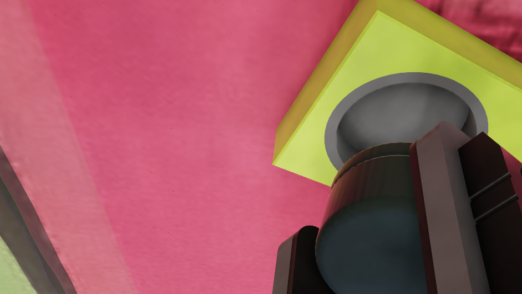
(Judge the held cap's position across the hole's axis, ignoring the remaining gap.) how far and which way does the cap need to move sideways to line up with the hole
2 mm right
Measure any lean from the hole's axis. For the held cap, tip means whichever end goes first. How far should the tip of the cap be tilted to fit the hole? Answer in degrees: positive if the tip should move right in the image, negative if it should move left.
-9°
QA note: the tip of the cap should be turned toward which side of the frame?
Left
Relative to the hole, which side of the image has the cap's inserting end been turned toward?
Right
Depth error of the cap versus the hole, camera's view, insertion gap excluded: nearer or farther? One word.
nearer
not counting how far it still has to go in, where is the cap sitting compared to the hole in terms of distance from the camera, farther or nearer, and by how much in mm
nearer, 8 mm
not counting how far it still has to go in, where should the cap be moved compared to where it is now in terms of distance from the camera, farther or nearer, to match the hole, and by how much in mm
farther, 8 mm
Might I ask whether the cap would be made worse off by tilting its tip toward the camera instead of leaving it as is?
No
